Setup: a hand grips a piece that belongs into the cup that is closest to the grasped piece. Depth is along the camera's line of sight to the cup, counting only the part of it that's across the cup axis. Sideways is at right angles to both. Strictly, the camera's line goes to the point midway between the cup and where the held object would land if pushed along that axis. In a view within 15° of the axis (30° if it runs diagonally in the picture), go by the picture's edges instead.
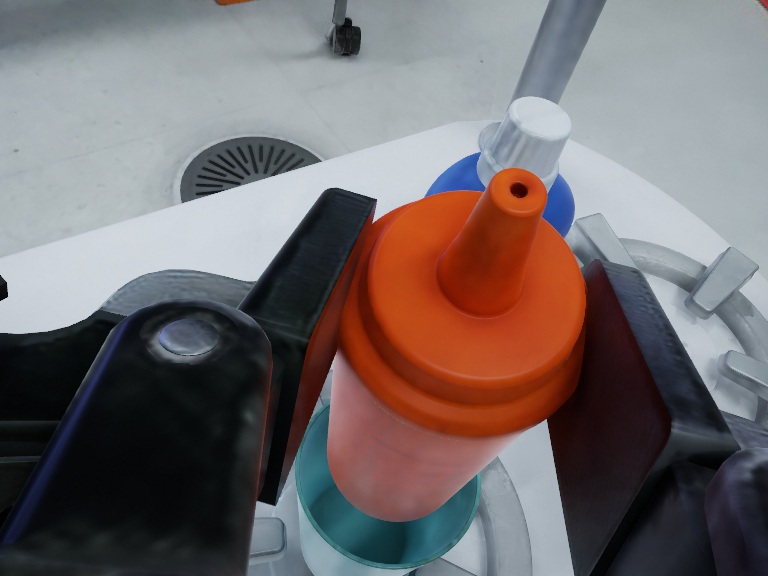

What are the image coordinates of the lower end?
(395, 449)

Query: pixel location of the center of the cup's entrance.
(390, 468)

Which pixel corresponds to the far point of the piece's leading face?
(425, 391)

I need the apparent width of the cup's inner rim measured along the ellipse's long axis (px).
183 px

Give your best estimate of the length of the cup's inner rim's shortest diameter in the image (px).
171 px

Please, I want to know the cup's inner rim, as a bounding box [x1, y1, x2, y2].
[299, 387, 476, 563]

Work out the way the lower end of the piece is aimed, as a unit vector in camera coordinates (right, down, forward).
[-0.09, 0.45, 0.89]

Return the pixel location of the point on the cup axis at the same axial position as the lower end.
(394, 460)

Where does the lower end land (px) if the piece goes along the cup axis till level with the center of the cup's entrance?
(392, 457)

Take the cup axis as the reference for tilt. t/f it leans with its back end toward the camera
true

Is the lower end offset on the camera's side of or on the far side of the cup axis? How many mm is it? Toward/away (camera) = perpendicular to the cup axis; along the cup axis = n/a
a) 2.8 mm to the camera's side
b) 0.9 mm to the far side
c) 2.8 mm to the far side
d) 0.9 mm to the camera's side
c
